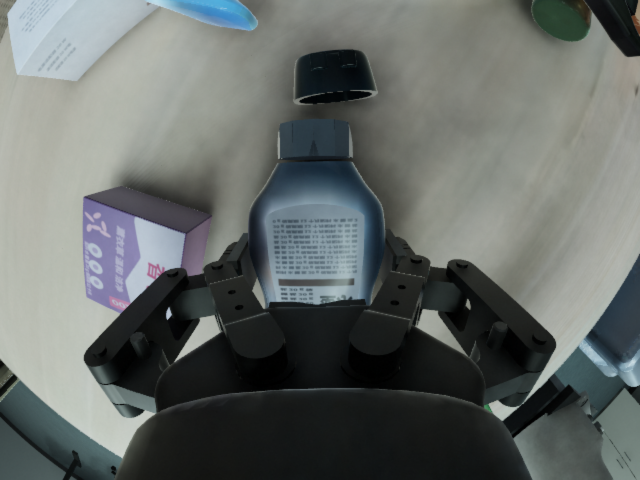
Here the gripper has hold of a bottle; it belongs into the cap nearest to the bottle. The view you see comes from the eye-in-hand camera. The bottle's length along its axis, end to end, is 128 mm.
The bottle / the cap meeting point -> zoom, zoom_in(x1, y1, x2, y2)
zoom_in(130, 80, 410, 360)
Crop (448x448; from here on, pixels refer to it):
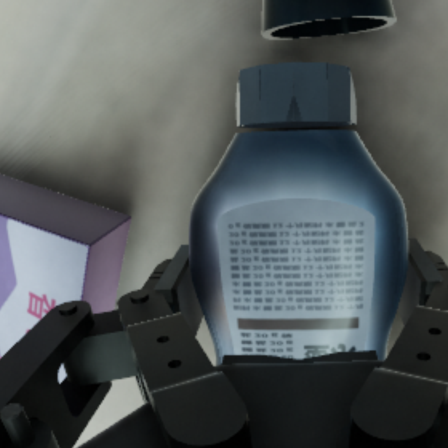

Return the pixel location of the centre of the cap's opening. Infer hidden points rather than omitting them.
(328, 28)

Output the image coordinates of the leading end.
(295, 72)

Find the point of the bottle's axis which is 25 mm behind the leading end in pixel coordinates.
(296, 155)

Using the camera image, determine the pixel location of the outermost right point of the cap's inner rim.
(386, 23)

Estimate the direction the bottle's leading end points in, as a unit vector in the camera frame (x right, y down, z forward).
[-0.02, -0.97, -0.23]

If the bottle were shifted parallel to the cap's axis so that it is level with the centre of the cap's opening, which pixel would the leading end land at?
(290, 32)

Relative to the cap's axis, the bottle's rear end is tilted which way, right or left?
Left

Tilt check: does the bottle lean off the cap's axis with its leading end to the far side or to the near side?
Far side

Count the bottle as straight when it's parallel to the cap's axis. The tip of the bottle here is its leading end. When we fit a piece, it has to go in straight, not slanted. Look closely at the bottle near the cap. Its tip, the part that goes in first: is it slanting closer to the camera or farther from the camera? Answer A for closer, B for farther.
B

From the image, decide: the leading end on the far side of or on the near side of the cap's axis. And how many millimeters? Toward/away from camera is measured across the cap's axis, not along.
Can't tell exactly from this view: probably between 9 mm to the near side and 5 mm to the far side. A closer look or another angle would help.
